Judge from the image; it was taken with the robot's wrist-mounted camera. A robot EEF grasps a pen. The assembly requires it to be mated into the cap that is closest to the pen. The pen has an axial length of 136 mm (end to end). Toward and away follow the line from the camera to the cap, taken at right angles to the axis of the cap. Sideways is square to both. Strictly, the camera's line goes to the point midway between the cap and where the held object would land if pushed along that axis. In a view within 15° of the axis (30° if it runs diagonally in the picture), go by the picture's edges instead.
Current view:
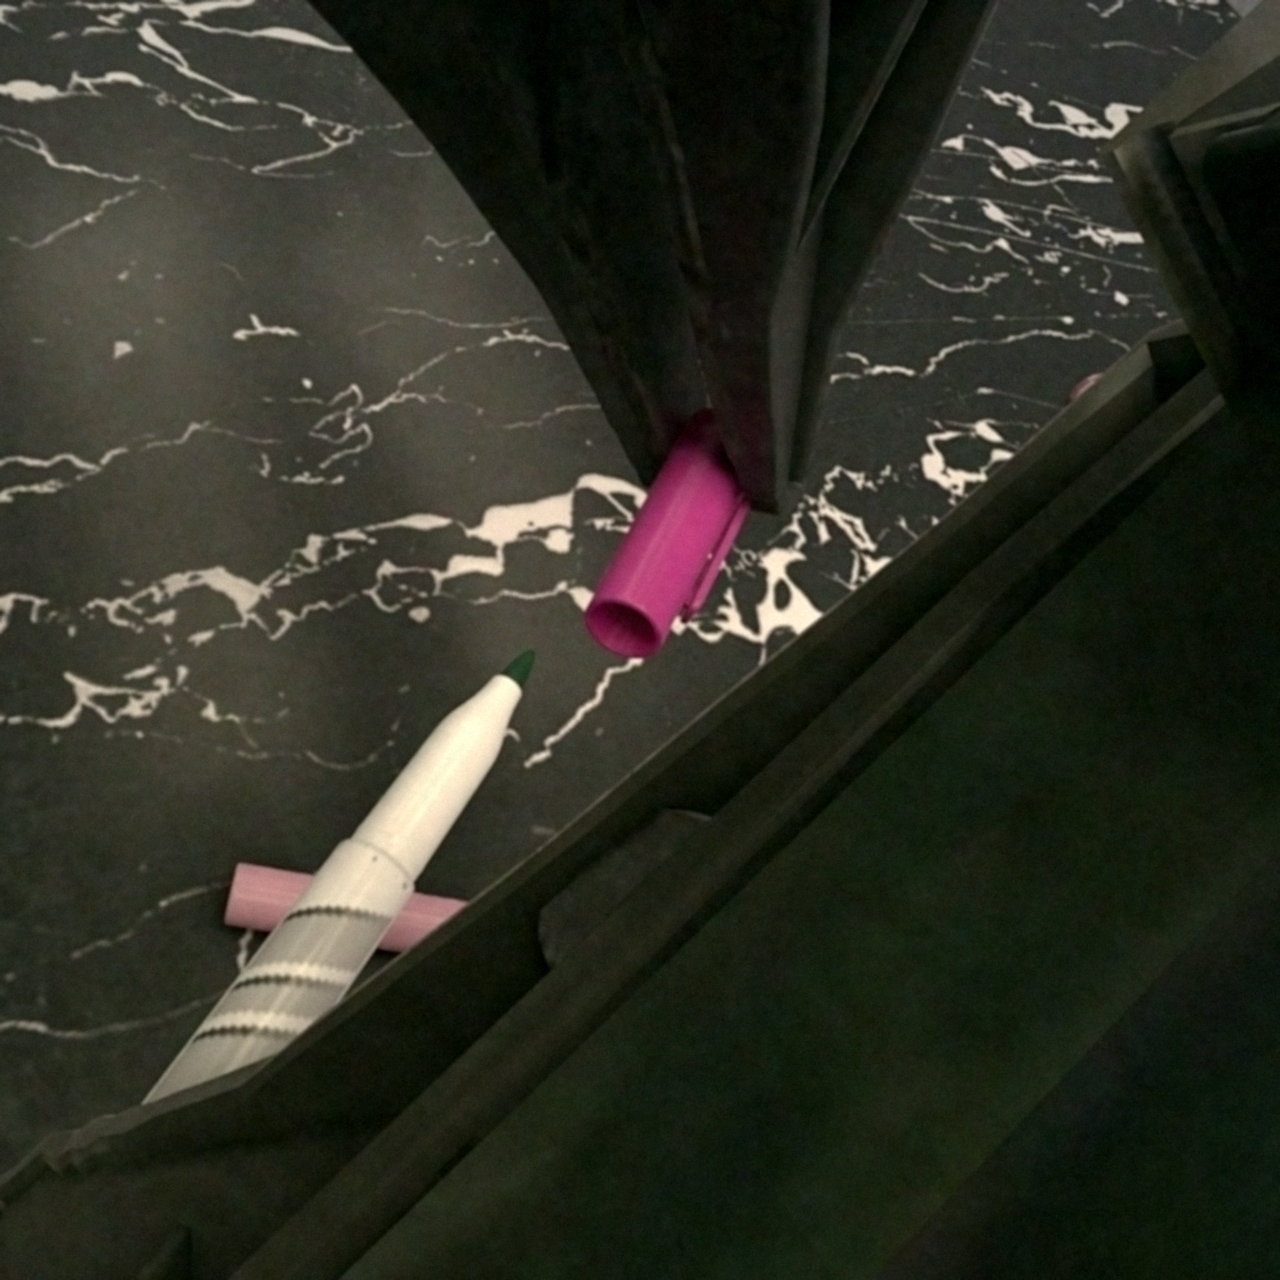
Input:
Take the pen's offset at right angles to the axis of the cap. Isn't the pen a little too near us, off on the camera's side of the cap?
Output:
No
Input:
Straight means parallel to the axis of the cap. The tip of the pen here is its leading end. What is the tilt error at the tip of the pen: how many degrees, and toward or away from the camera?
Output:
2° toward the camera
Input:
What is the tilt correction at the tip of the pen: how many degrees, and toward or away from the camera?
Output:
2° away from the camera
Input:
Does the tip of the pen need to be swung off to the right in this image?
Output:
No.
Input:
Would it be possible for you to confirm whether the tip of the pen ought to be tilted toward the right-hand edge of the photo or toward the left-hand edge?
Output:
It ought to be tilted toward the left-hand edge.
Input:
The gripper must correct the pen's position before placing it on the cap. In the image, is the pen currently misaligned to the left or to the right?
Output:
To the left
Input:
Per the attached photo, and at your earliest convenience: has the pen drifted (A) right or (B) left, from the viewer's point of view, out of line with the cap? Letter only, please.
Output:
B
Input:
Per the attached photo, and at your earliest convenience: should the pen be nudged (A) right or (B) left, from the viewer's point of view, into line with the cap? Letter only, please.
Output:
A
